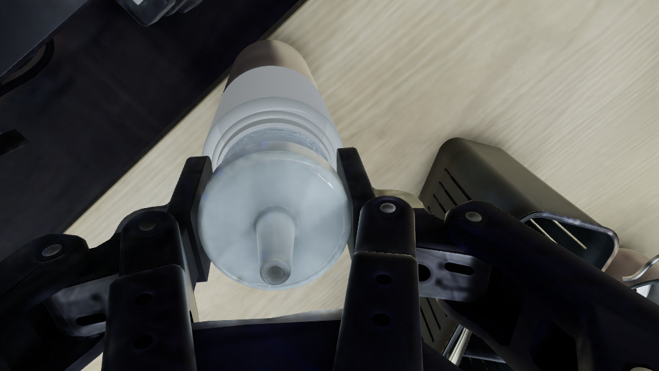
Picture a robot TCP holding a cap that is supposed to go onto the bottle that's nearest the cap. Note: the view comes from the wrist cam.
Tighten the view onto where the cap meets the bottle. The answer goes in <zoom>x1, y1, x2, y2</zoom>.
<zoom>130, 91, 410, 371</zoom>
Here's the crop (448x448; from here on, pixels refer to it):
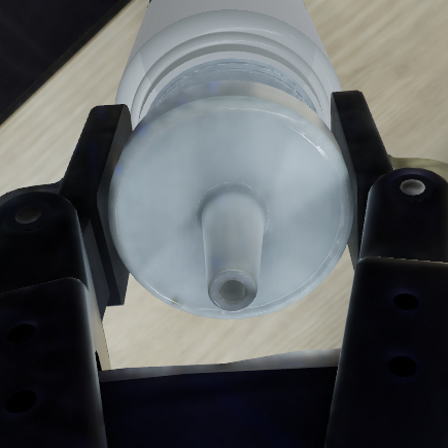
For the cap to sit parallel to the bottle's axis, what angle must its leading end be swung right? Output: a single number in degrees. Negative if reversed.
-1
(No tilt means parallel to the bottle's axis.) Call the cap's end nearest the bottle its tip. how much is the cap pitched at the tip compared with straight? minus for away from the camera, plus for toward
-7°
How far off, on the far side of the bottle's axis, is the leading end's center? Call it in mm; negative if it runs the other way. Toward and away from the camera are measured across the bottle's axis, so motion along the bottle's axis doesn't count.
0.2
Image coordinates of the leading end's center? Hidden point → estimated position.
(233, 190)
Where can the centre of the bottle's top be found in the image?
(234, 153)
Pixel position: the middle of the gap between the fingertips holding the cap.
(233, 135)
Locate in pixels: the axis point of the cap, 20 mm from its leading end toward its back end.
(233, 243)
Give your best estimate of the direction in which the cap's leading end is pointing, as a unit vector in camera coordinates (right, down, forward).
[-0.11, -0.33, 0.94]
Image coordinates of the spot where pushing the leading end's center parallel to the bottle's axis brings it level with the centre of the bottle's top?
(232, 154)
